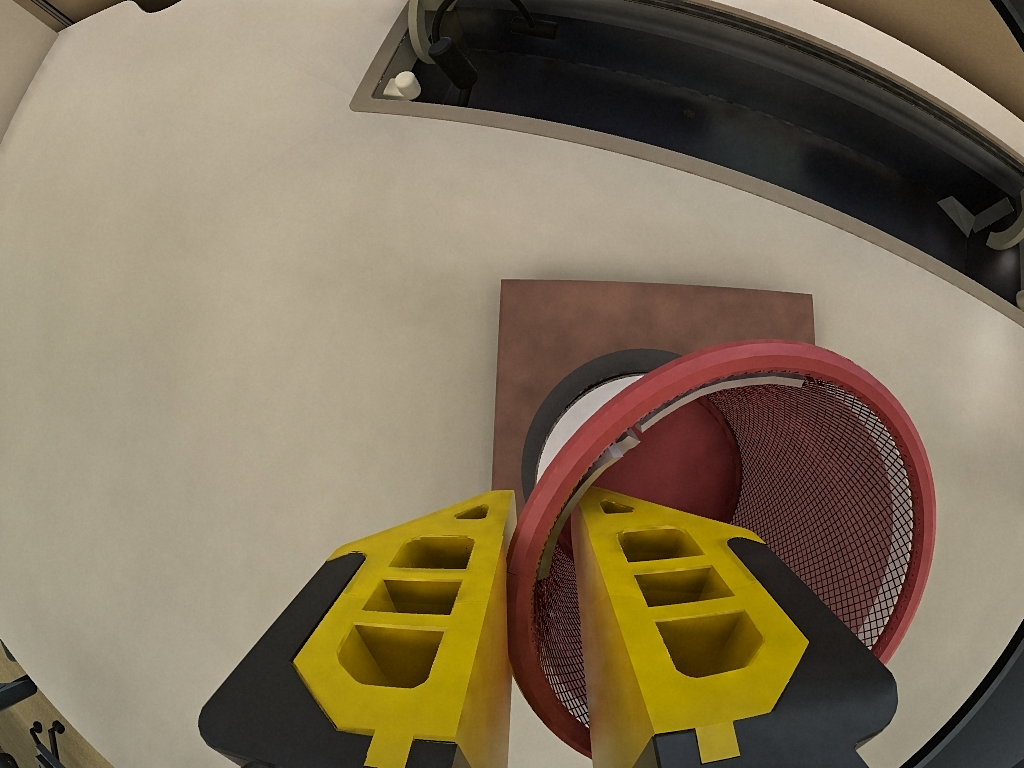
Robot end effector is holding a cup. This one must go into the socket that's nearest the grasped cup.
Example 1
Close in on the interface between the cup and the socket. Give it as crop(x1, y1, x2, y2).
crop(460, 240, 820, 600)
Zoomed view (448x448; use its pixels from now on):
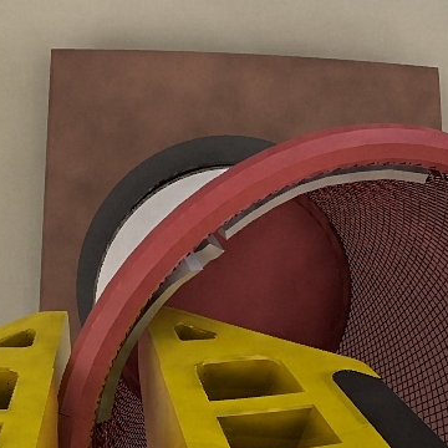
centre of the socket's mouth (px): [228, 287]
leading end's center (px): [228, 302]
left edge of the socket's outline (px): [102, 288]
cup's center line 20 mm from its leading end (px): [245, 319]
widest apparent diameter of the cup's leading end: 266 px
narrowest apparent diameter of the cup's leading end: 248 px
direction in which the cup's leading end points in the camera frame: [0.04, -0.03, 1.00]
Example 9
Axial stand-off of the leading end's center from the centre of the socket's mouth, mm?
Can't tell exactly when looking along the axis: about 0 to 17 mm. A side view would help.
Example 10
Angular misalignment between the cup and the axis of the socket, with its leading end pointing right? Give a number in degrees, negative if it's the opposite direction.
-5
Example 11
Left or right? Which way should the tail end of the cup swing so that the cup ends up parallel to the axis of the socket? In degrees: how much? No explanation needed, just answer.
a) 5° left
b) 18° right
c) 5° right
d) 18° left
a
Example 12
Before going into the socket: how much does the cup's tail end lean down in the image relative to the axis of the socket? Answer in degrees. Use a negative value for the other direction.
6
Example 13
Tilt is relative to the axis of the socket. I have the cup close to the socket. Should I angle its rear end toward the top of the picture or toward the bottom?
Top
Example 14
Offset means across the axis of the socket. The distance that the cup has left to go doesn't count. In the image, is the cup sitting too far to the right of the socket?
No
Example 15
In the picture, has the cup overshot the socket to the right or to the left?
It has overshot to the left.
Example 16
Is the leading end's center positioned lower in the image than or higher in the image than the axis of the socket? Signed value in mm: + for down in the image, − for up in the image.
3
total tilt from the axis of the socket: 8°
